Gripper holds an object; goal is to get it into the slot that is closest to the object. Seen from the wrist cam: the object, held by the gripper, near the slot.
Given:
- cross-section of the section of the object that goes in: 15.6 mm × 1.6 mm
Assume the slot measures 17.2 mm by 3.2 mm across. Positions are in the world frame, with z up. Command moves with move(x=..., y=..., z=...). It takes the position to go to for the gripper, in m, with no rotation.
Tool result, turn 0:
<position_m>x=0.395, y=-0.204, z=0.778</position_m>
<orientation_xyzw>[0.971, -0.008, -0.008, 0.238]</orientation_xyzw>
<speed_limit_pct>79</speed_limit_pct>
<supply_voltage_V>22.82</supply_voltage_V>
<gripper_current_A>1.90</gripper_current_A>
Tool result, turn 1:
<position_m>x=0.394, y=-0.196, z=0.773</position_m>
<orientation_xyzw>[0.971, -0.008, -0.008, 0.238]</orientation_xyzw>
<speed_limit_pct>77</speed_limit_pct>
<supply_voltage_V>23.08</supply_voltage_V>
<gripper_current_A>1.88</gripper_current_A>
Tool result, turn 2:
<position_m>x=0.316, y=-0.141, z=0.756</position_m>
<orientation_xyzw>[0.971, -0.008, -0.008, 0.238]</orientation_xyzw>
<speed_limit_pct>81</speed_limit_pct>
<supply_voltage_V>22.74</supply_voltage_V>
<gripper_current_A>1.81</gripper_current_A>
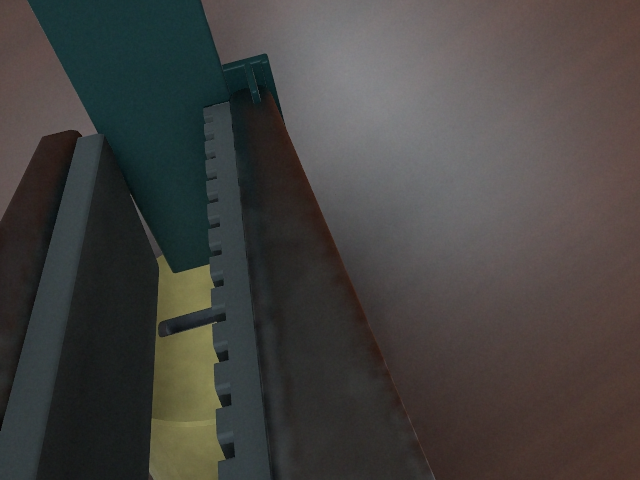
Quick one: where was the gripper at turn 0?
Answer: x=0.395, y=-0.204, z=0.778
